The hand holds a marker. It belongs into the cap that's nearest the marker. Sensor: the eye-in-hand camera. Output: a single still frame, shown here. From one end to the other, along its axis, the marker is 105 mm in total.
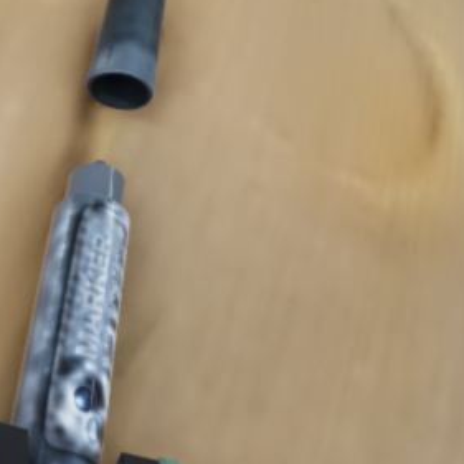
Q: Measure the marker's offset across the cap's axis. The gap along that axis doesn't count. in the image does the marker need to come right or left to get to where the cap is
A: right

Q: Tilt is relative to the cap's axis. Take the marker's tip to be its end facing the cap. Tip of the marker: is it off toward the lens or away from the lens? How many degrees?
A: Away from the lens, 15°

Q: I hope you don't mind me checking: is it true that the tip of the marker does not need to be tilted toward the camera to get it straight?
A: No

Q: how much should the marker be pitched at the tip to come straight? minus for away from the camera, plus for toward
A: +15°

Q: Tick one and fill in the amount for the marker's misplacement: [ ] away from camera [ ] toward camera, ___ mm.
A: Away from camera, 2 mm

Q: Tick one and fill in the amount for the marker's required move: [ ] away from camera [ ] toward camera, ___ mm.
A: Toward camera, 2 mm
